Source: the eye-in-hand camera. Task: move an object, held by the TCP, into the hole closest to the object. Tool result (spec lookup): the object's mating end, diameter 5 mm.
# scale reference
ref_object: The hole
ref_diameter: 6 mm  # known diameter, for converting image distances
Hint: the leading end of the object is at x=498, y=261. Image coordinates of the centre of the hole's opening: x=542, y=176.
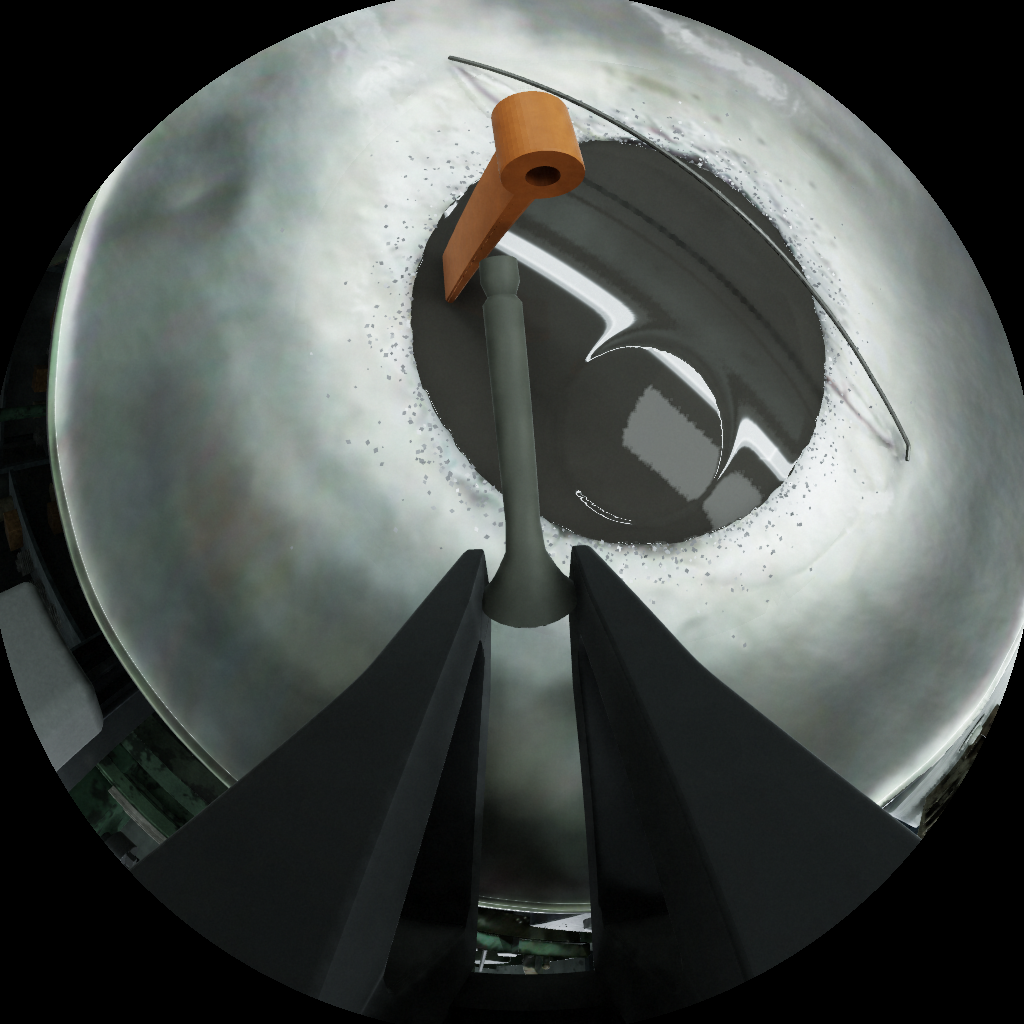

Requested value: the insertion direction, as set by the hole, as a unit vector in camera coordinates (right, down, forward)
[-0.10, -0.97, -0.21]
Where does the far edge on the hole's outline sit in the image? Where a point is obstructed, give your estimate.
x=543, y=186
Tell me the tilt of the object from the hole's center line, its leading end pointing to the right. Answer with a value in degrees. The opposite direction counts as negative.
1
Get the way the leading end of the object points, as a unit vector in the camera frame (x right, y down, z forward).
[-0.09, -0.92, -0.38]
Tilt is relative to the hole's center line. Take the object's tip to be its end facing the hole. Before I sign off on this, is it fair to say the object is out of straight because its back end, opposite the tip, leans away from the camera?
Yes
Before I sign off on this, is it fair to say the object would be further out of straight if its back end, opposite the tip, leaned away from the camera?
Yes
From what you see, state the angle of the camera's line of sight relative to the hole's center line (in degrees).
50°
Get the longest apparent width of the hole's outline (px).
35 px
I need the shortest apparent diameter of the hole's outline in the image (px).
20 px
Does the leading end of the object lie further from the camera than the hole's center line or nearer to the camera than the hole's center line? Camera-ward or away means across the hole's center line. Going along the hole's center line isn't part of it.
nearer
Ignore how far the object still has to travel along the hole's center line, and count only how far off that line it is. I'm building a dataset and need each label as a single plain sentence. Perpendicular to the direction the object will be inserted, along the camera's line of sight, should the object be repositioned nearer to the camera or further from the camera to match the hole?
It should be repositioned further from the camera.
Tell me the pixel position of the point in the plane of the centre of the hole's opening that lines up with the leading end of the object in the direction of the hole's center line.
x=484, y=146
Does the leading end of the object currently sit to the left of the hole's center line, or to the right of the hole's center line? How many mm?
left, 8.2 mm
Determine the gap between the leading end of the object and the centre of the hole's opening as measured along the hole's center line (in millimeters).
22.2 mm
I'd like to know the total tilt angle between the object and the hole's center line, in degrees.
10°
